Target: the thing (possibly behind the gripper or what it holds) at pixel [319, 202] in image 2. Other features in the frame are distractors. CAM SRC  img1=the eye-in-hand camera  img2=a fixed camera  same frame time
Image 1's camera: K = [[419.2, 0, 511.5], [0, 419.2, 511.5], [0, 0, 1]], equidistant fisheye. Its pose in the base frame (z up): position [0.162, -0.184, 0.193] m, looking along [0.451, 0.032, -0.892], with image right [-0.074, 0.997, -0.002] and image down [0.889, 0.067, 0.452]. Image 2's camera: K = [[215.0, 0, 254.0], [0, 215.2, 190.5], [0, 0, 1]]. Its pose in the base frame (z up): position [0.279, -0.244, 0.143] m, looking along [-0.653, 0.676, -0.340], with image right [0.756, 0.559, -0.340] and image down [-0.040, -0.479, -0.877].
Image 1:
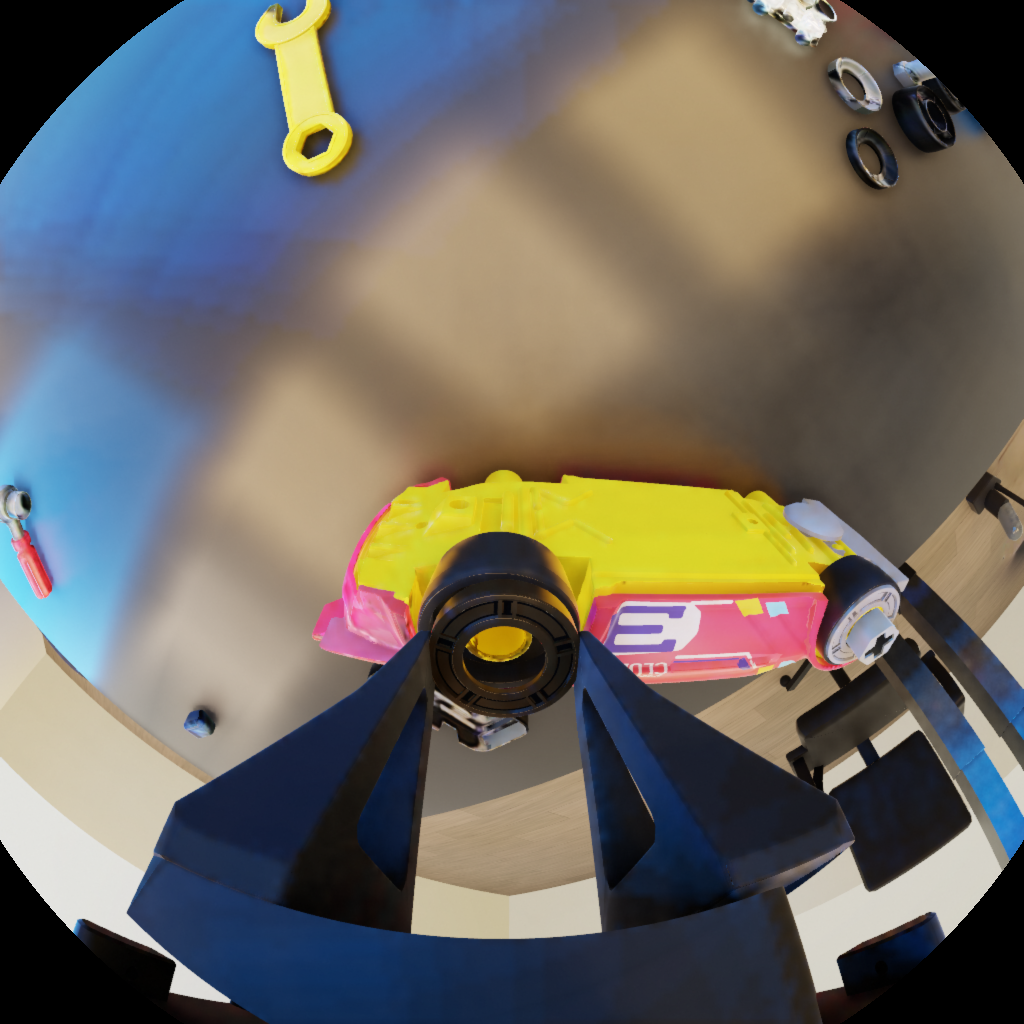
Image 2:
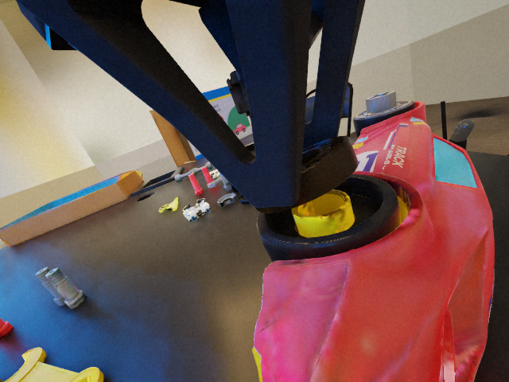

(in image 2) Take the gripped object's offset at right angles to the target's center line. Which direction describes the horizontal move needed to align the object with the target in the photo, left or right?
Right
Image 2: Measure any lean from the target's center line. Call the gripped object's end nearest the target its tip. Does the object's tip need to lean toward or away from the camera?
It needs to lean away from the camera.
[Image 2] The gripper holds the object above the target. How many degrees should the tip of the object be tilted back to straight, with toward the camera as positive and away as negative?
-6°
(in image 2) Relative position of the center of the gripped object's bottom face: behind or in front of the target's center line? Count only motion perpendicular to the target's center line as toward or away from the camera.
Behind
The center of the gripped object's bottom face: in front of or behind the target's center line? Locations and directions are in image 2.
Behind
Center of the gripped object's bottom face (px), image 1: (504, 643)
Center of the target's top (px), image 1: (496, 638)
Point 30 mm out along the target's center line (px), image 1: (493, 725)
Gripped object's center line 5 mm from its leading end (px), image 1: (504, 654)
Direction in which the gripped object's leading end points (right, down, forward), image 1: [-0.02, -0.27, 0.96]
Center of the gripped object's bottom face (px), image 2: (303, 183)
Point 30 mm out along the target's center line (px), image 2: (295, 117)
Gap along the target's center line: 0.68 cm
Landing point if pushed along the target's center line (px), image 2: (308, 199)
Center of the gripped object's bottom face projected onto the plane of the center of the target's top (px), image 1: (504, 626)
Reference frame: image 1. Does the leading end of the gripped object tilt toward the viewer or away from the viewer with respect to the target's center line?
Away
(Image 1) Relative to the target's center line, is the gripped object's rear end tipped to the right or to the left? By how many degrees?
1 degree right
